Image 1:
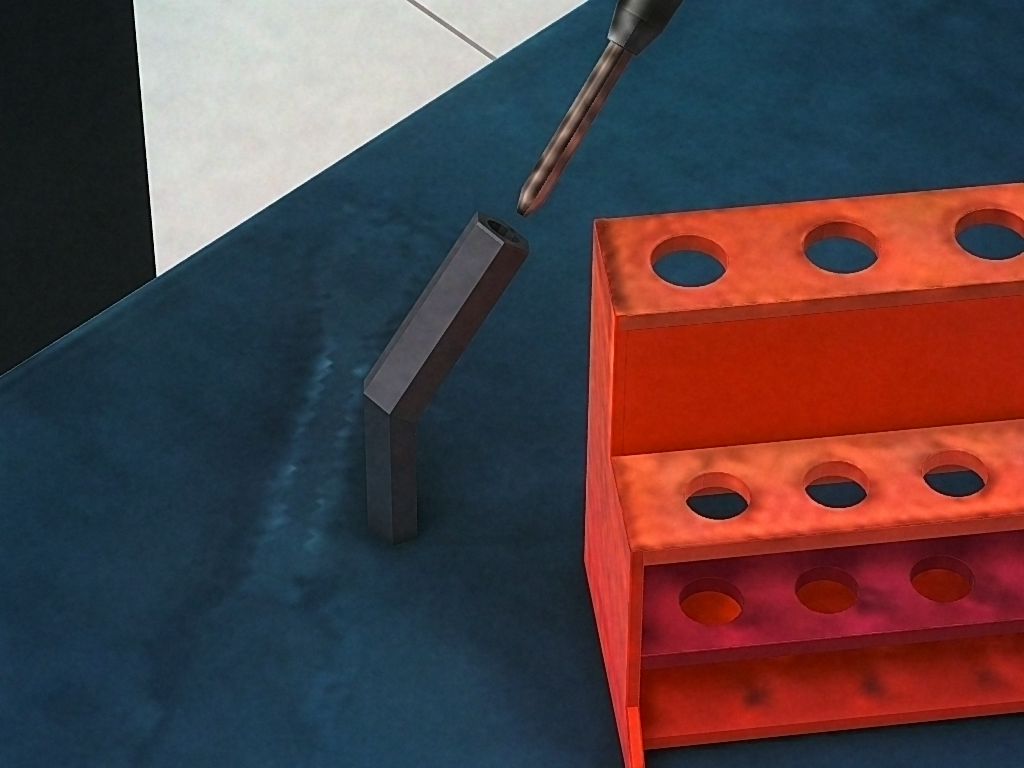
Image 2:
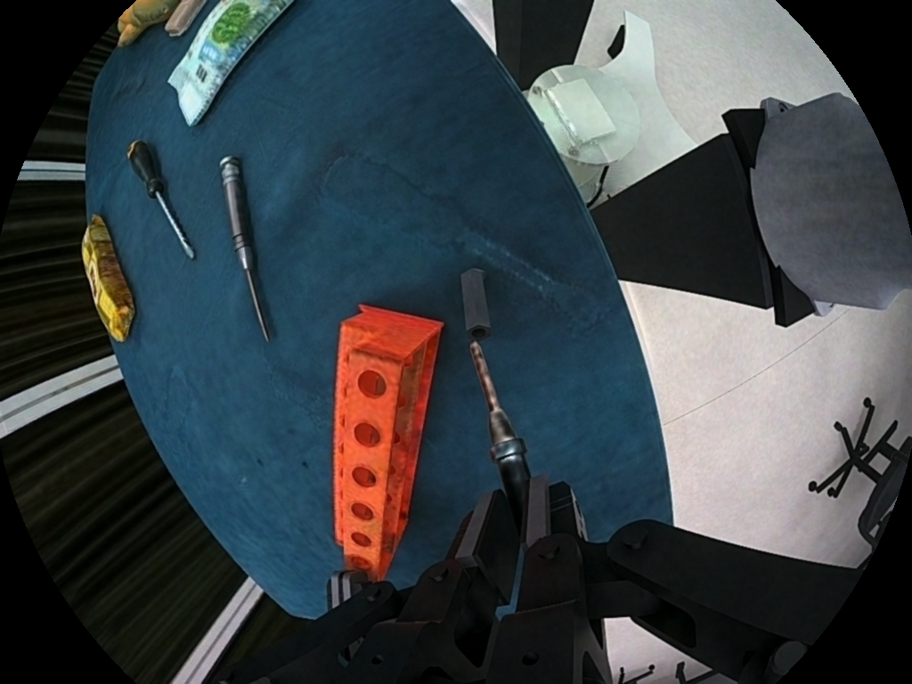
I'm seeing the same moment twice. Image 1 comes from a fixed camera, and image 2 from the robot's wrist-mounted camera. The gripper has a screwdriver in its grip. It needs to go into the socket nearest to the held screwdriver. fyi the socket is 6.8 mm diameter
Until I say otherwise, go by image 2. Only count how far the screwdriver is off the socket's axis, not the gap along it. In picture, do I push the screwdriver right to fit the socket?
Yes
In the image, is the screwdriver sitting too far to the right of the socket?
No
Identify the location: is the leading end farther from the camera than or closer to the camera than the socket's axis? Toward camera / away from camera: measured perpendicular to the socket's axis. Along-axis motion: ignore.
Closer
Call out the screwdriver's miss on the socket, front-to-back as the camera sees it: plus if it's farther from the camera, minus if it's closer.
-1 mm
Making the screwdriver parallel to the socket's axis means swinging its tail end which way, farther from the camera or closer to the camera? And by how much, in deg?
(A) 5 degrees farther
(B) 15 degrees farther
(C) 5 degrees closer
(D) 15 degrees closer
C
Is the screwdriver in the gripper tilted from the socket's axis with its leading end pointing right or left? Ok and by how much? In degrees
Left, 10 degrees
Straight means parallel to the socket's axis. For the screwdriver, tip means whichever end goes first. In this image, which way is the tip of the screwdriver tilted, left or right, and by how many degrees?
Left, 10 degrees
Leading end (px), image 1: (521, 214)
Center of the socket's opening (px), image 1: (503, 231)
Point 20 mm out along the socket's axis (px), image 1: (565, 139)
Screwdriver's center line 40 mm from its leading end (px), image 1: (639, 17)
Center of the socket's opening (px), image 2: (478, 333)
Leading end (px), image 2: (473, 341)
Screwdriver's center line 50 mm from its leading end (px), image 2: (507, 450)
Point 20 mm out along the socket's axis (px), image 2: (483, 370)
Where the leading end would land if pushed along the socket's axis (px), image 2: (472, 332)
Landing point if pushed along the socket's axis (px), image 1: (505, 238)
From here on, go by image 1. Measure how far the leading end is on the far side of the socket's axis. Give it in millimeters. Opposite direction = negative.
-3
